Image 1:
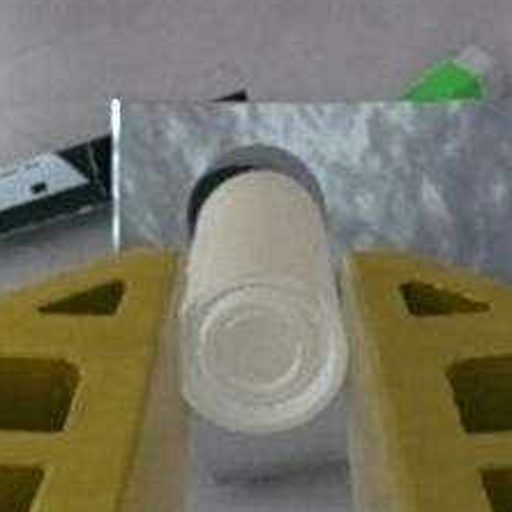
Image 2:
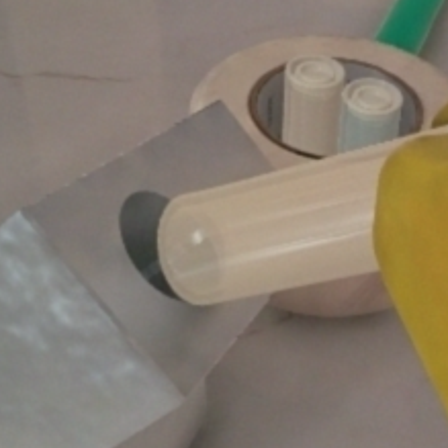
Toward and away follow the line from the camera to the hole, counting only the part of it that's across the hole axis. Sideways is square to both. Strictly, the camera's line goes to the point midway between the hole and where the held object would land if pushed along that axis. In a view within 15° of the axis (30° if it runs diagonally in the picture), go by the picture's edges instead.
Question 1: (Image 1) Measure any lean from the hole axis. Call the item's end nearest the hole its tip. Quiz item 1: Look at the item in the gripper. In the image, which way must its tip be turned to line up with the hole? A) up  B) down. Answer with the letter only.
B

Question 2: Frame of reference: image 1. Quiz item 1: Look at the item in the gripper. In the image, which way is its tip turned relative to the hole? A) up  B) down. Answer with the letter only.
A

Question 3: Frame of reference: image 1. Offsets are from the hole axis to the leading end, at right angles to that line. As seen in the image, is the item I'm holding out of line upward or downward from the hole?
downward

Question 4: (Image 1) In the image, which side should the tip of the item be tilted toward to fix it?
Left
